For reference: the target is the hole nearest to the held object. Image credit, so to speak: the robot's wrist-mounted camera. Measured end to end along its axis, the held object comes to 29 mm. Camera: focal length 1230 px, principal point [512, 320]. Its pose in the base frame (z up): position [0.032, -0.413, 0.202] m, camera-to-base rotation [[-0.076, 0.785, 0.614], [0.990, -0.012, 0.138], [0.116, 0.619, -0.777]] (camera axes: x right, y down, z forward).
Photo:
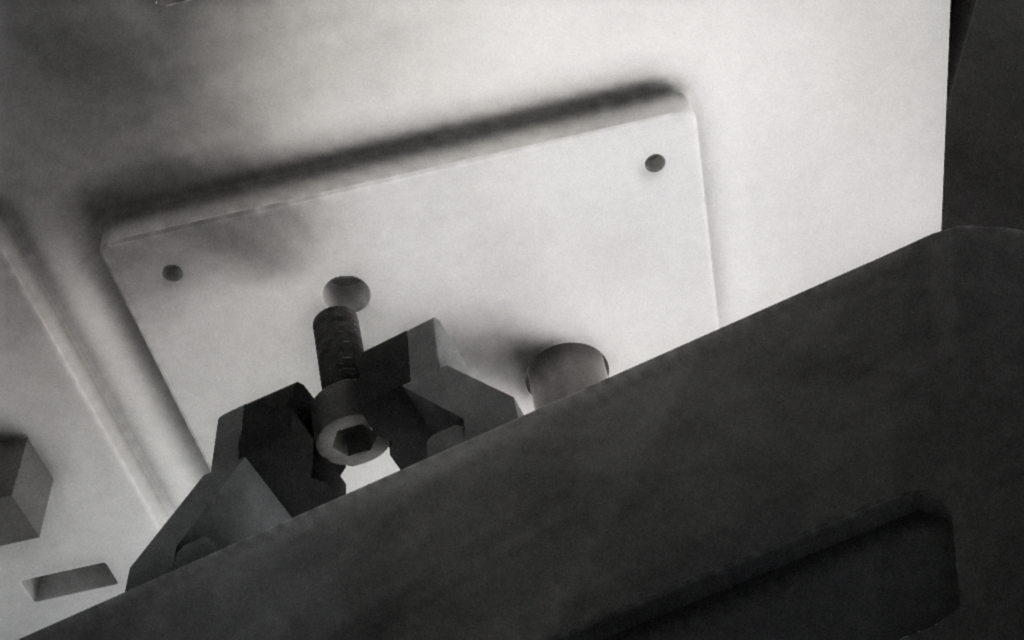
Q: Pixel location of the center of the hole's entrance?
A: [346, 295]

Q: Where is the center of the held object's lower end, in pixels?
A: [335, 321]

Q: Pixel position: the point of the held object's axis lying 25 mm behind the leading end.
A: [352, 425]

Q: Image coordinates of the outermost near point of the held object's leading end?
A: [335, 304]

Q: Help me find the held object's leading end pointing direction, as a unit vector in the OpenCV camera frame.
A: [-0.21, -0.68, 0.70]

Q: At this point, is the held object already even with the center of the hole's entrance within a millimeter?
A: no

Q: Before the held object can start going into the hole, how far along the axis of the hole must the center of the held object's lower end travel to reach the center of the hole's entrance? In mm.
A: 12.8 mm

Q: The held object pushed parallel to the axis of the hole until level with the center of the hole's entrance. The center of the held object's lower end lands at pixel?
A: [335, 279]

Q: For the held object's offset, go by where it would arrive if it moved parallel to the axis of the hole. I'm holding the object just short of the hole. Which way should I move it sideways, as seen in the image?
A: Right.

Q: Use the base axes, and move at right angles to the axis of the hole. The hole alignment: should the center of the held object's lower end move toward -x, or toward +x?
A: +x

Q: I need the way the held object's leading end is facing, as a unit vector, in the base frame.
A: [-0.09, -0.10, -0.99]

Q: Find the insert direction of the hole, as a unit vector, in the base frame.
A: [0.00, 0.00, -1.00]

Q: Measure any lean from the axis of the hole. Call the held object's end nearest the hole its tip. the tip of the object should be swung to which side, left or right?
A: right

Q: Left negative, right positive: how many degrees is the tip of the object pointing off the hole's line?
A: -6°

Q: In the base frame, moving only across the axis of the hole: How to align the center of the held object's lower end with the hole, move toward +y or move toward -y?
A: +y

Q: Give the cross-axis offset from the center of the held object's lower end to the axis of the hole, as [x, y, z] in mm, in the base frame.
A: [3.7, 2.0, 0.0]

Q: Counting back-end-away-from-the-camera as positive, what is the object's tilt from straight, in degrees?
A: 5 degrees

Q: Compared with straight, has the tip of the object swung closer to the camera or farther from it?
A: closer

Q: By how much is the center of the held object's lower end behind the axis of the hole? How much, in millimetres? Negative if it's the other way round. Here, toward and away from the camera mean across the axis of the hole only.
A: -3.7

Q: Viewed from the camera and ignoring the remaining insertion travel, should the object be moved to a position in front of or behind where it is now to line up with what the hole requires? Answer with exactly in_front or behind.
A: behind
